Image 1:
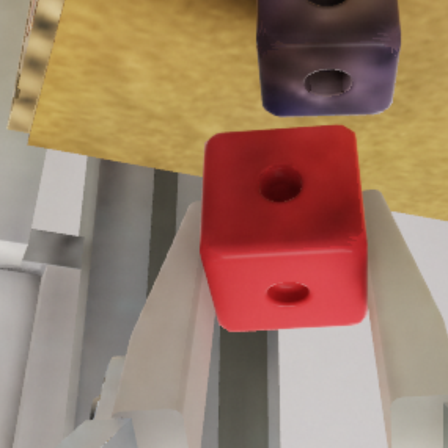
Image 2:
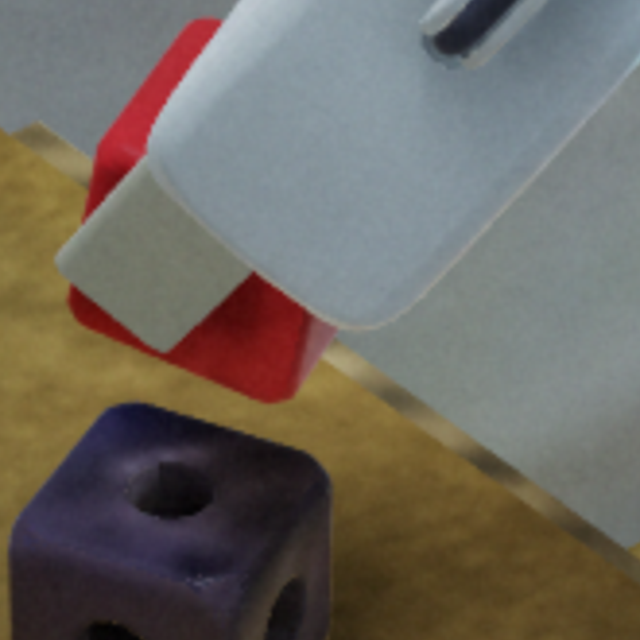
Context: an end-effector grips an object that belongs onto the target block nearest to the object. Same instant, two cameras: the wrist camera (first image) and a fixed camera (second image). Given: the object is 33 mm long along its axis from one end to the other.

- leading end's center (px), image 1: (284, 170)
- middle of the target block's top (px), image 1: (328, 84)
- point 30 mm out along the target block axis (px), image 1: (333, 192)
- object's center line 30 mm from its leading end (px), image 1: (287, 281)
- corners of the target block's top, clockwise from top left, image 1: (258, 47), (400, 42), (390, 117), (265, 121)
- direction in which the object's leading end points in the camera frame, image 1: [0.00, -0.76, 0.65]
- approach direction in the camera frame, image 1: [0.00, -0.86, 0.50]
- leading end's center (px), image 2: (220, 300)
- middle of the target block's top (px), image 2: (170, 488)
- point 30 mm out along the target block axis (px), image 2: (169, 313)
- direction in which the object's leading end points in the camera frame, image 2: [-0.22, 0.70, 0.68]
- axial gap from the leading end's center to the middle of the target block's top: 0.0249 m
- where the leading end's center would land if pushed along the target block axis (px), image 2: (220, 445)
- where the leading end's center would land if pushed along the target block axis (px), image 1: (282, 81)

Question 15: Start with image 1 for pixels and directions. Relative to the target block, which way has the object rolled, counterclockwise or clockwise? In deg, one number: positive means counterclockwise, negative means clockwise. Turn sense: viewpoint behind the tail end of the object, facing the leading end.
2

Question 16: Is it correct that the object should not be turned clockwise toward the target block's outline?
No

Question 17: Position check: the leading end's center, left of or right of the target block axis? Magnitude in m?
left, 0.0113 m

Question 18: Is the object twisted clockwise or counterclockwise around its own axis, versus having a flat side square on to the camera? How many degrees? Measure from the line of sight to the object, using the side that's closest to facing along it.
counterclockwise, 3°

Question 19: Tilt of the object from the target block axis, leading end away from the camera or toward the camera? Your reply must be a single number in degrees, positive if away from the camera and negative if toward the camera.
10

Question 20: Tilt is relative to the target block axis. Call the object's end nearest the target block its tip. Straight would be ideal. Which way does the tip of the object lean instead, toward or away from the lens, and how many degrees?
Away from the lens, 10°

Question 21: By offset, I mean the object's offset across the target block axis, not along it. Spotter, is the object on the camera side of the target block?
Yes

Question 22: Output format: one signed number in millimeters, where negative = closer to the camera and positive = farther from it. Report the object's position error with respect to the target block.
-2.0

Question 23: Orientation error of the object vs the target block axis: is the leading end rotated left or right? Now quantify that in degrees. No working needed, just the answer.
left, 1°
